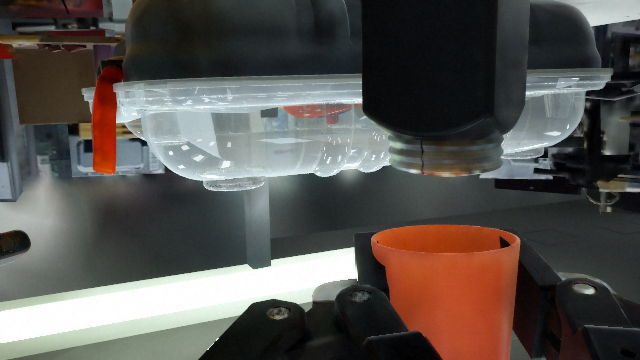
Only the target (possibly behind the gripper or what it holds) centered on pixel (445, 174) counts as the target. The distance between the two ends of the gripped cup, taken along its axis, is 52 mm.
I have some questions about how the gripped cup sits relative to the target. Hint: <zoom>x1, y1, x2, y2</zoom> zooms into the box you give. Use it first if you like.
<zoom>280, 30, 610, 360</zoom>
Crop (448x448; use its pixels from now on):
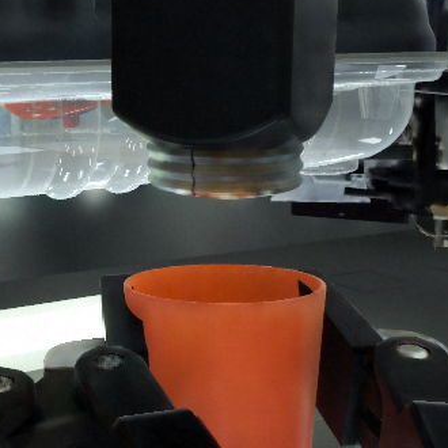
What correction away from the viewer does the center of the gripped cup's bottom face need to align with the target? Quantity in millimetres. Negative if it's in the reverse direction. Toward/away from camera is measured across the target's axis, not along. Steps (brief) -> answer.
Leading end at (221, 279), target at (224, 195)
Gap along the axis ≈ 17.1 mm
Pushed straight on, it lands at (223, 197)
Its miss has a component of 1.5 px toward the viewer
Scale that way ≈ 0.78 px/mm
Offset = 1.5 / 0.78 = 1.9 mm
Answer: 1.9
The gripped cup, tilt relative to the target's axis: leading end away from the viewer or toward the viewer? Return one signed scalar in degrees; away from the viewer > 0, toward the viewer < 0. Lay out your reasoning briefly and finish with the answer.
Leading end at (221, 279)
30 mm back along its center line: (226, 420)
If it were straight, that would be at (219, 415)
The difference has a component of 5.0 px toward the viewer
At about 2.15 px/mm, that's 5.0 / 2.15 = 2.3 mm
Its back end leans asin(2.3 / 30) = 4° that way, so its leading end points away from the viewer
Answer: 4
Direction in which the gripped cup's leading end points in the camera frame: [-0.05, -1.00, -0.08]
